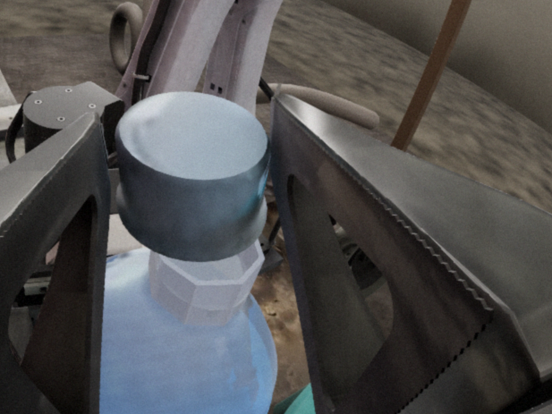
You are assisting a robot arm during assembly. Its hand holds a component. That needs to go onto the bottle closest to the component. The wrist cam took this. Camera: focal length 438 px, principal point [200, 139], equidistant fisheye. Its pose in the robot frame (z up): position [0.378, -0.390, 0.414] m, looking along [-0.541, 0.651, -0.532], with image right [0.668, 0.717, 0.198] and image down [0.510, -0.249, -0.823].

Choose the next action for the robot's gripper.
Tilt the component's back end 5° right and 6° away from the camera, pivoting on its lower end. Shift the component 7 mm right and 2 mm away from the camera. Then guide it straight on.
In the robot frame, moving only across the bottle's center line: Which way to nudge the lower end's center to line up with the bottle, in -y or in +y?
+y
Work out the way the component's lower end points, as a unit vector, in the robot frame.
[0.01, 0.14, -0.99]
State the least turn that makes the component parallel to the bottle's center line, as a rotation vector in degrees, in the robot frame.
[-8, 1, 0]
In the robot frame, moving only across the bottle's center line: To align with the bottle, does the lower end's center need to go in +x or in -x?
+x
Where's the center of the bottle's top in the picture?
[211, 242]
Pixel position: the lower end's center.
[191, 203]
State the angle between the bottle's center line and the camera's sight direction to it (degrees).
45°
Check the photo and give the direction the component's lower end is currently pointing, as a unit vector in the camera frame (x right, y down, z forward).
[-0.09, 0.79, 0.61]
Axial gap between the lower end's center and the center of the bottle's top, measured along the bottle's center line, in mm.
13 mm
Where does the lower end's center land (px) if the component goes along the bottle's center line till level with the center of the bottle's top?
[181, 241]
